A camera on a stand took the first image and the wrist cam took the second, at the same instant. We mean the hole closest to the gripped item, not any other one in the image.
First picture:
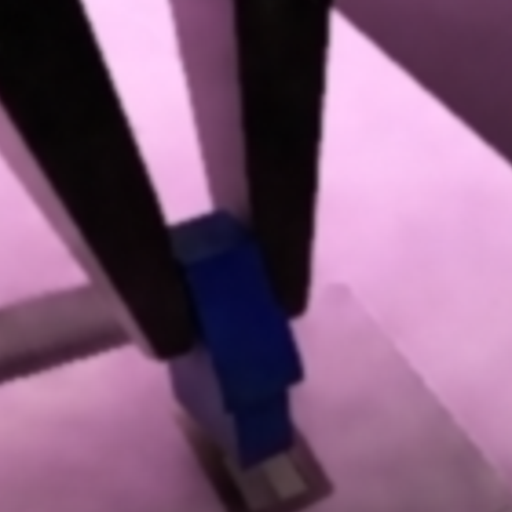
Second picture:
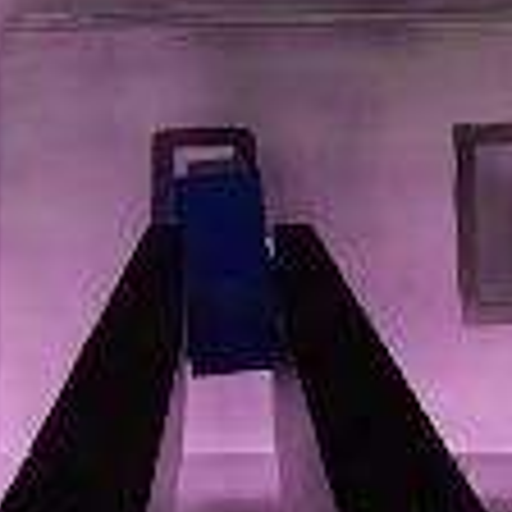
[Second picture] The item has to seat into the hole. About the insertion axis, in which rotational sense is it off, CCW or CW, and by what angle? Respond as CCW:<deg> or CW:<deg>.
CCW:6

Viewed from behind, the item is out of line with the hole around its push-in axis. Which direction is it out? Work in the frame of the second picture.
Counterclockwise

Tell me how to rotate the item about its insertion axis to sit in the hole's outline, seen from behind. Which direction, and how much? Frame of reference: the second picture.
Clockwise, 6 degrees

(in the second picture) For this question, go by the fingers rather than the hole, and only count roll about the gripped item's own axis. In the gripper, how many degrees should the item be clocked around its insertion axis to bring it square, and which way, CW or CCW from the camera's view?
7° CW

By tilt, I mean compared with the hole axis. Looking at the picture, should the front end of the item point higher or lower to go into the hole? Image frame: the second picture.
lower

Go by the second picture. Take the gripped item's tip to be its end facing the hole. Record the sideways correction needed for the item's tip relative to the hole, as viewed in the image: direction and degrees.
Right, 2°

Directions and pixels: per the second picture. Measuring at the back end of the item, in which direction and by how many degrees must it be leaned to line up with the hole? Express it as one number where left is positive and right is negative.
+2°

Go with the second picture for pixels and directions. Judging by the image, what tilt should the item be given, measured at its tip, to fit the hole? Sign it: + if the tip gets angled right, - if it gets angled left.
2°

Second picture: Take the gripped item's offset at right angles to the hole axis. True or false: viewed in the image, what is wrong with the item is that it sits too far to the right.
True

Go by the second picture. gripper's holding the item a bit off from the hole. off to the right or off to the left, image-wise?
to the right

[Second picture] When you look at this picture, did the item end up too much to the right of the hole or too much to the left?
right
